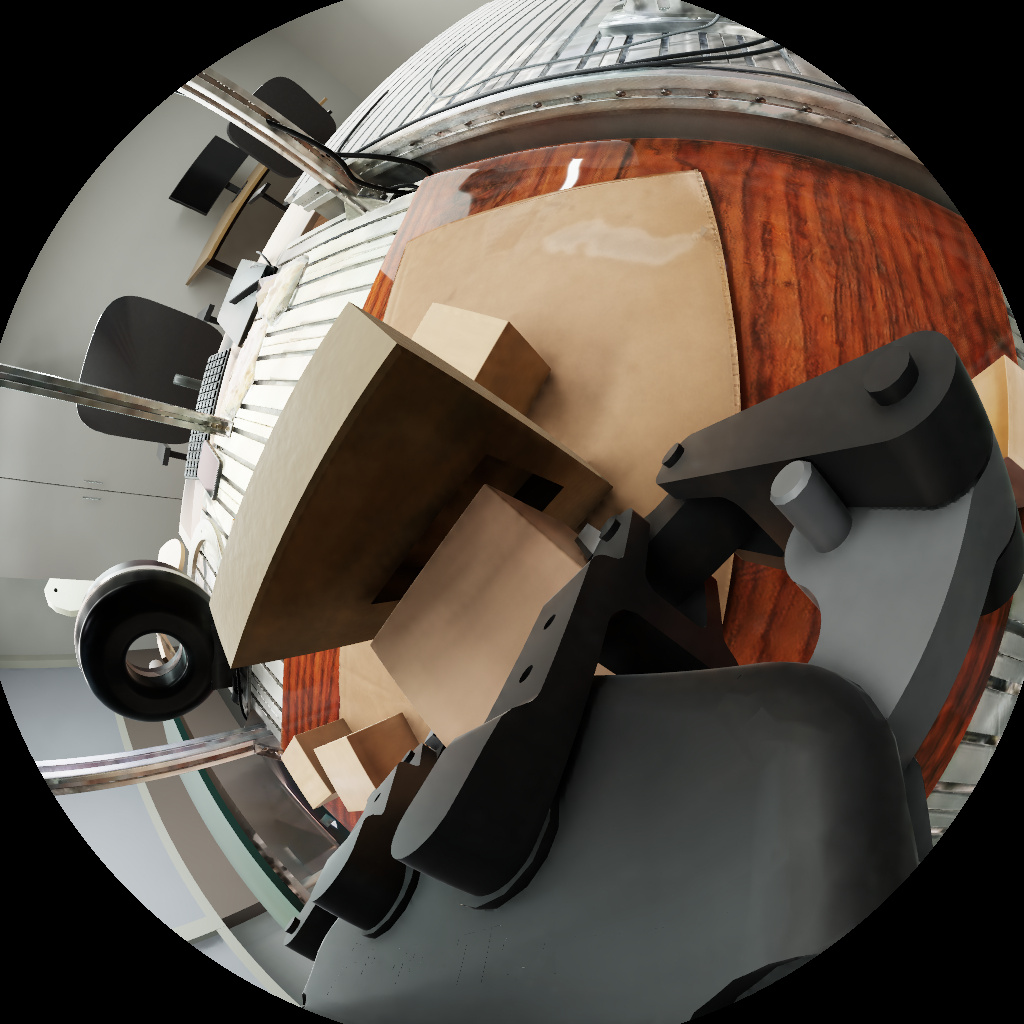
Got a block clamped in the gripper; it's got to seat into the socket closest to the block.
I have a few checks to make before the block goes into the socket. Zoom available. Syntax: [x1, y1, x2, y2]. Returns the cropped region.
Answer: [280, 290, 700, 710]
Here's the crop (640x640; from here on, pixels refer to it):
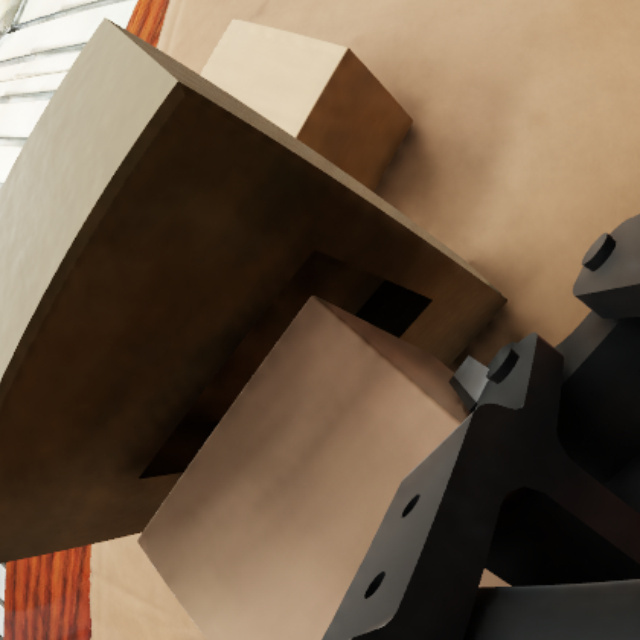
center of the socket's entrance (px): (302, 379)
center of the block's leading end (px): (302, 437)
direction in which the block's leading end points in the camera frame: [-0.67, -0.58, 0.46]
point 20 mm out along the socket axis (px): (358, 445)
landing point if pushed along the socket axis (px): (273, 401)
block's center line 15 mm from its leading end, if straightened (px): (346, 489)

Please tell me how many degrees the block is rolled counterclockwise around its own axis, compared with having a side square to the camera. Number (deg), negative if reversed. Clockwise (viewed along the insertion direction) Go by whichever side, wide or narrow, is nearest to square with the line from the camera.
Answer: 20.8

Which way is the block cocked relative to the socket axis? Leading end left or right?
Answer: left

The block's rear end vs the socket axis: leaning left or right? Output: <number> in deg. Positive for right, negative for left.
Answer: 4.0

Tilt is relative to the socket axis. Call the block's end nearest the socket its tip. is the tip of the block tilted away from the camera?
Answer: yes

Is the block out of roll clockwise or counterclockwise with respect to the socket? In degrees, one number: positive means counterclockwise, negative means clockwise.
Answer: -4.8
